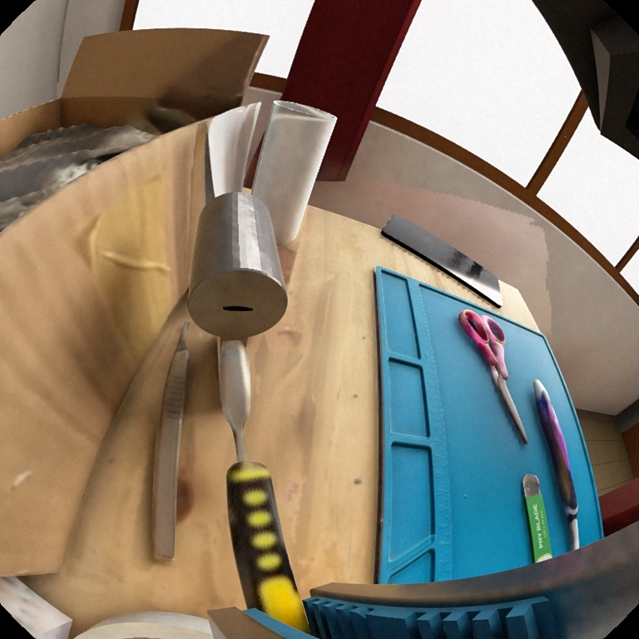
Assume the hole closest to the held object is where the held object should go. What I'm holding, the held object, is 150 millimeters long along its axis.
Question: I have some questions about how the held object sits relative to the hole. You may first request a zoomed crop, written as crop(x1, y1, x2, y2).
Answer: crop(140, 260, 340, 460)
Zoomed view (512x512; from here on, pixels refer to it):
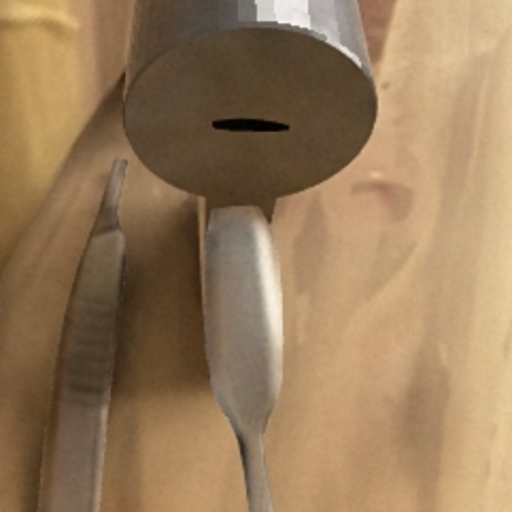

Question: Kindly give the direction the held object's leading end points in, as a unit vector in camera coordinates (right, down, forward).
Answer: [-0.25, -0.73, 0.64]

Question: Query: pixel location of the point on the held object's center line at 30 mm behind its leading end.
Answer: x=265, y=465

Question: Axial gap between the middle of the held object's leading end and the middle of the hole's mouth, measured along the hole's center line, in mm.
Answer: 8.0 mm

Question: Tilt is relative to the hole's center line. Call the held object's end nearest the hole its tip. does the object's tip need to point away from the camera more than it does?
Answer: no

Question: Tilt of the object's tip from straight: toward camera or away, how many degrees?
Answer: Away, 2.7°

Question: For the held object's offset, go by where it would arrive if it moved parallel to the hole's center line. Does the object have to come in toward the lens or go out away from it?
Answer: in

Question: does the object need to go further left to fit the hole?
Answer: no

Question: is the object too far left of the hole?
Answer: yes

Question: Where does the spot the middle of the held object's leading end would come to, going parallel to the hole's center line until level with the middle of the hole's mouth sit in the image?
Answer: x=233, y=152

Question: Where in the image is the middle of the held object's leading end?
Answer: x=236, y=207

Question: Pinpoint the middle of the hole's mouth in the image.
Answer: x=251, y=124
